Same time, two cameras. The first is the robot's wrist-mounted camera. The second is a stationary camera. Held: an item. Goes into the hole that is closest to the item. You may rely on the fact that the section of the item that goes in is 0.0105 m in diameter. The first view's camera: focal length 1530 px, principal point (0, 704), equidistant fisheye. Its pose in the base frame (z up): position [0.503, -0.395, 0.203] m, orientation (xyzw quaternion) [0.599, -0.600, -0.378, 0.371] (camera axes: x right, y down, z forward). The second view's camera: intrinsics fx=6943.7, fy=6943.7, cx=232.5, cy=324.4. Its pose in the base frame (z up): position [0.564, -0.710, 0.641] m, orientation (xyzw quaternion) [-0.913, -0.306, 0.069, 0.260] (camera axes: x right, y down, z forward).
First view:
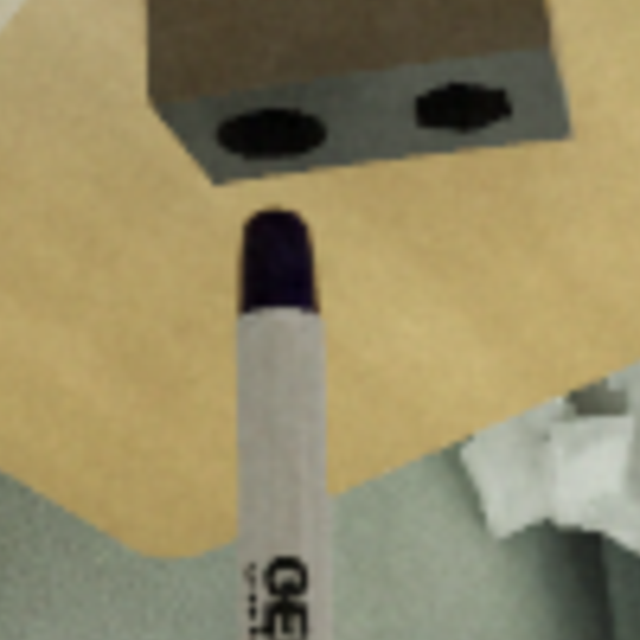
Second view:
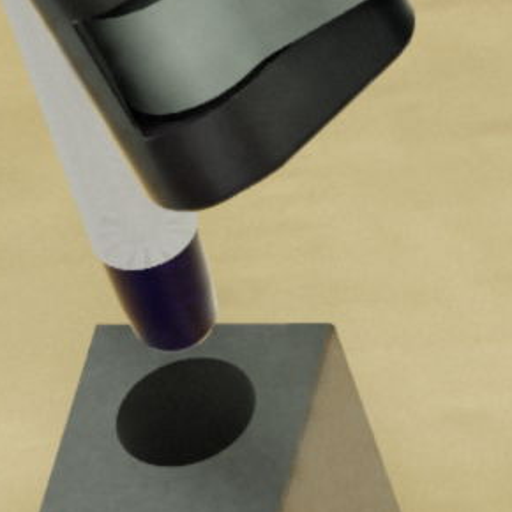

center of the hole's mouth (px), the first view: (271, 134)
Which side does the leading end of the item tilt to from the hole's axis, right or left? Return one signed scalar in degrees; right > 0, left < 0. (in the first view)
0.9
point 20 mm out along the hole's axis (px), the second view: (132, 273)
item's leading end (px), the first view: (274, 213)
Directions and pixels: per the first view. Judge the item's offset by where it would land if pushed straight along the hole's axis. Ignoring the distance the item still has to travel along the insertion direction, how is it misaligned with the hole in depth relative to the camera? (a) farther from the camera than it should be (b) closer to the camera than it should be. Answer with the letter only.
b
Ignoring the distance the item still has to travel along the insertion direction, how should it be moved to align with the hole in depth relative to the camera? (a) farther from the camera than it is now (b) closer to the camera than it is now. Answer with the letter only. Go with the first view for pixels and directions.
a
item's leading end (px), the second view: (180, 332)
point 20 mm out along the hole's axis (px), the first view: (279, 281)
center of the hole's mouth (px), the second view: (185, 411)
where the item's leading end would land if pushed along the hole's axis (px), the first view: (269, 124)
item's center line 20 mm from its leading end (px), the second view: (130, 188)
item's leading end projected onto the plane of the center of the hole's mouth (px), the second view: (212, 416)
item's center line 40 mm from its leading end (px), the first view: (282, 535)
